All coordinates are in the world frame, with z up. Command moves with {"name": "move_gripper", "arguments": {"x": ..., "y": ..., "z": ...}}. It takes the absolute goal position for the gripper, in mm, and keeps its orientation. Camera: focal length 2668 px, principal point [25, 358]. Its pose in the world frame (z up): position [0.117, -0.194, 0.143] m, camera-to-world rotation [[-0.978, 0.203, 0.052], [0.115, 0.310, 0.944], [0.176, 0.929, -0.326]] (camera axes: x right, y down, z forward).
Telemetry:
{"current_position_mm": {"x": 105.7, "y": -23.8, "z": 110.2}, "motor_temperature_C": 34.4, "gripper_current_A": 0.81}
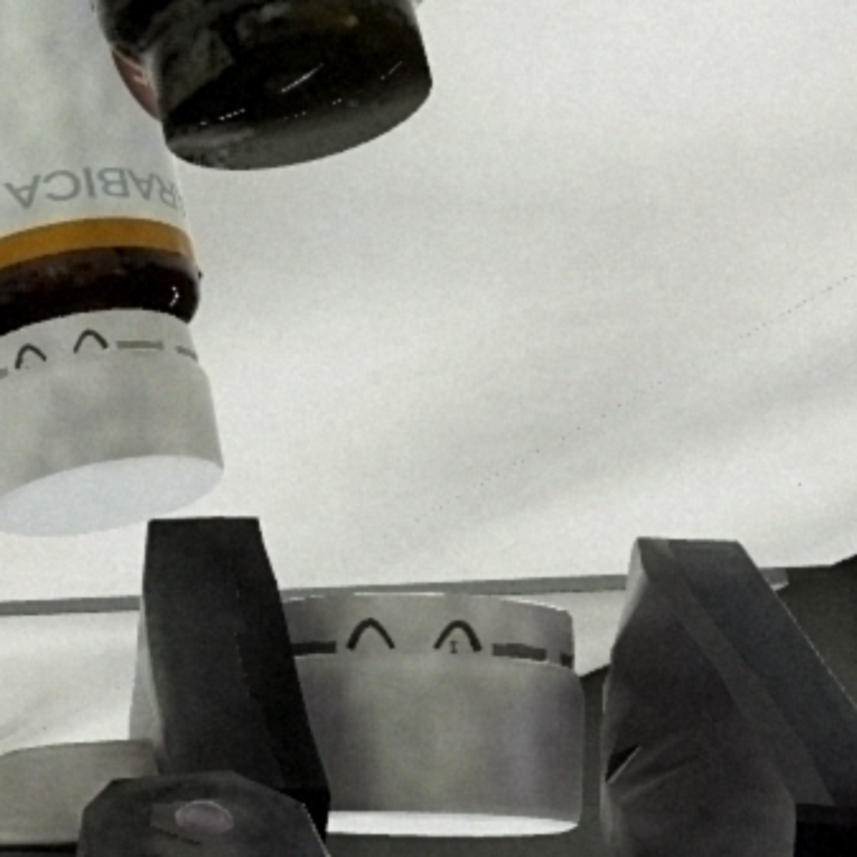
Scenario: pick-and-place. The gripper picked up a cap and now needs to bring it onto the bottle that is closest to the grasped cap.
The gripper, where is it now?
{"x": 105.7, "y": -23.8, "z": 110.2}

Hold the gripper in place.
{"name": "move_gripper", "arguments": {"x": 105.7, "y": -23.8, "z": 110.2}}
